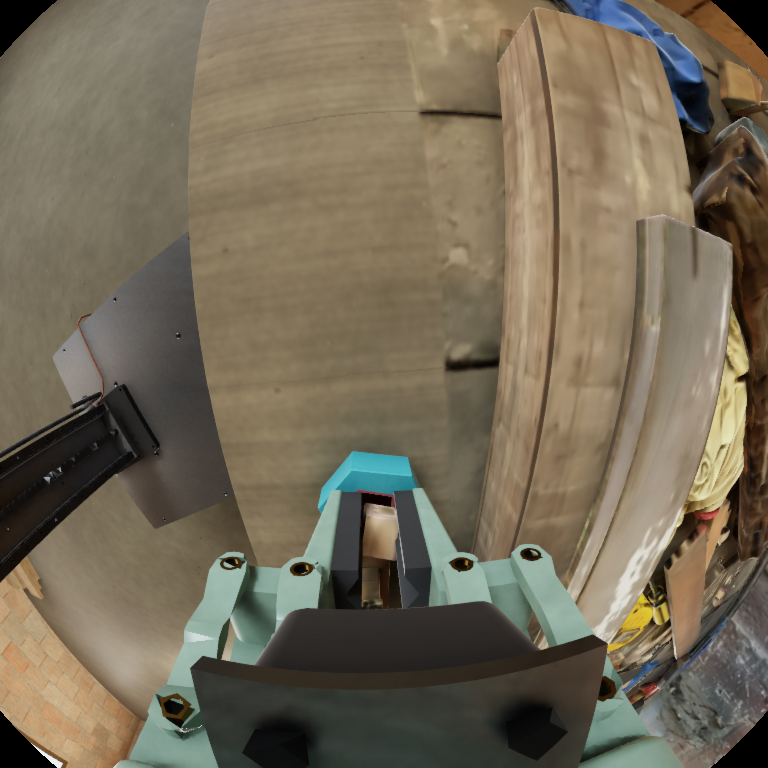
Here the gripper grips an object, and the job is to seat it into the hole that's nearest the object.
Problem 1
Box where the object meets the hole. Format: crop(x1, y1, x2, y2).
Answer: crop(320, 470, 420, 570)
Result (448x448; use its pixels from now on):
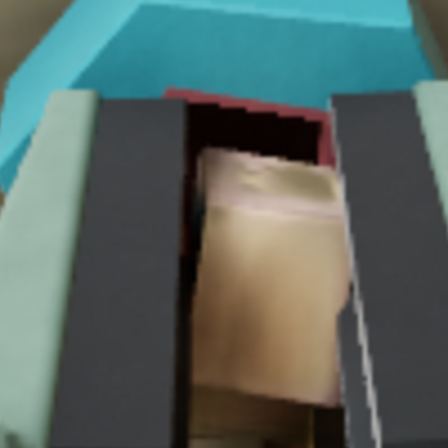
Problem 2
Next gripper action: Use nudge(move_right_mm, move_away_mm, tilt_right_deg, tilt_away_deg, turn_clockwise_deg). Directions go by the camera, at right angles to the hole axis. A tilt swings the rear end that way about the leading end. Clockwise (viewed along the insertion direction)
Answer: nudge(-1.6, -4.1, 0, 12, 0)
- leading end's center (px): (265, 249)
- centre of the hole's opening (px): (246, 201)
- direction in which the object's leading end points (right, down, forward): [-0.04, -0.05, 1.00]
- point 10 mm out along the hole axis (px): (249, 265)
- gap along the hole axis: 2.5 mm
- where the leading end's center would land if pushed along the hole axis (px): (264, 233)
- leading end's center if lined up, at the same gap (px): (247, 216)
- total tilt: 12.3 degrees
